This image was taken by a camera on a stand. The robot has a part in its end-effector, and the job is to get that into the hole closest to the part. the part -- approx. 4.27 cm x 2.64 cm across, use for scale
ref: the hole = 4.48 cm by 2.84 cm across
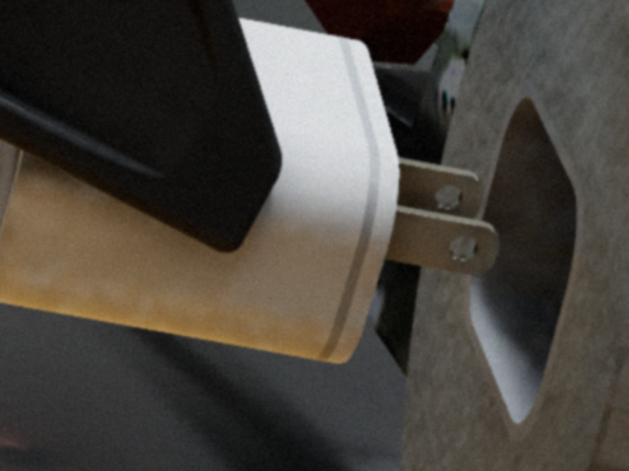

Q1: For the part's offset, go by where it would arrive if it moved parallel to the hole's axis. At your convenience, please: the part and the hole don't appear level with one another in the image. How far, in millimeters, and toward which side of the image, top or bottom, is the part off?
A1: Toward the top, 2.9 mm
